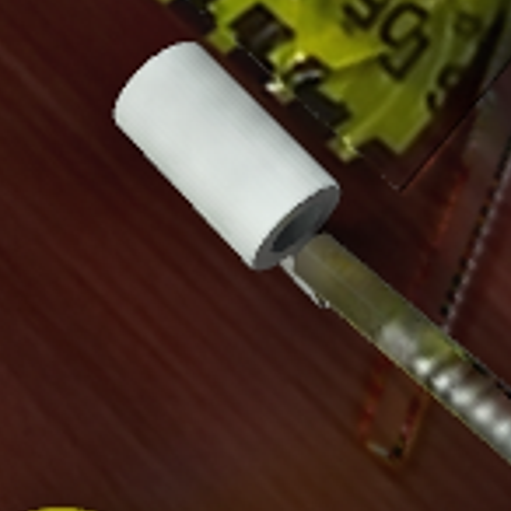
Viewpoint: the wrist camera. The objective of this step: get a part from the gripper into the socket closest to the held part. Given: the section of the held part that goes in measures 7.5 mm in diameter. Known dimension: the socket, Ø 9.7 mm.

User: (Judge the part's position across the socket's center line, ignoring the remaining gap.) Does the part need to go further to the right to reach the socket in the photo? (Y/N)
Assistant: Y
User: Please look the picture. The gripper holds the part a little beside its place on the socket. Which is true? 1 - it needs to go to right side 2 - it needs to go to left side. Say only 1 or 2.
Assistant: 1
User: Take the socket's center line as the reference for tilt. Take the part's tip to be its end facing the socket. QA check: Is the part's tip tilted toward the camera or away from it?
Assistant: The tip is tilted 6° away from the camera.
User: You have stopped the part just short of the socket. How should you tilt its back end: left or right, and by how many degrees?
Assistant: Left, 5°
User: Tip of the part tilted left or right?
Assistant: Left
